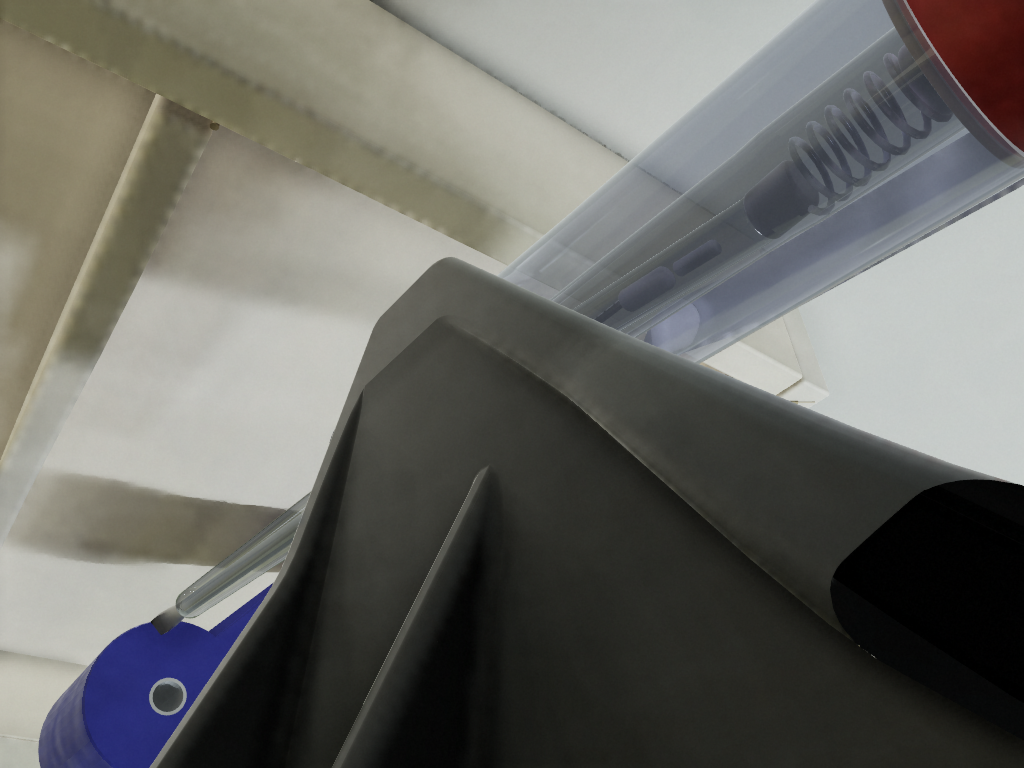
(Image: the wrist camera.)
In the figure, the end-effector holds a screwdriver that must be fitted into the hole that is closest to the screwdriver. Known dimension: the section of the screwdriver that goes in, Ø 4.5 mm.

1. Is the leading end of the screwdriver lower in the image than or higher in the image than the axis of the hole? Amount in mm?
higher, 4 mm

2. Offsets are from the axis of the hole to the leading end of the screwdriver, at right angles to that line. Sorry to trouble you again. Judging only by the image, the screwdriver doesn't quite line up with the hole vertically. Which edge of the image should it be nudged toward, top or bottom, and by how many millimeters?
Bottom, 4 mm

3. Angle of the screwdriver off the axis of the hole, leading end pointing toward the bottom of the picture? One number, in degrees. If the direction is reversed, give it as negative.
-3.6

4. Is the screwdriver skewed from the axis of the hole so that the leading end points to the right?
no

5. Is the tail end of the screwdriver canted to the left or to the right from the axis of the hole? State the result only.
right
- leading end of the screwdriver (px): (157, 627)
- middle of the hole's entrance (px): (168, 696)
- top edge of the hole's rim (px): (171, 681)
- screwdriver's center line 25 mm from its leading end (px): (216, 585)
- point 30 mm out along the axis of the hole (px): (229, 646)
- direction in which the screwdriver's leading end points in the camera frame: [-0.61, 0.43, 0.67]
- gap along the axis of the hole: 20 mm
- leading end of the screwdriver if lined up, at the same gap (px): (207, 664)
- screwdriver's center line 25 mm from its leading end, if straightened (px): (211, 572)
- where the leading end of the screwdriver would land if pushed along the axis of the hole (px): (121, 662)
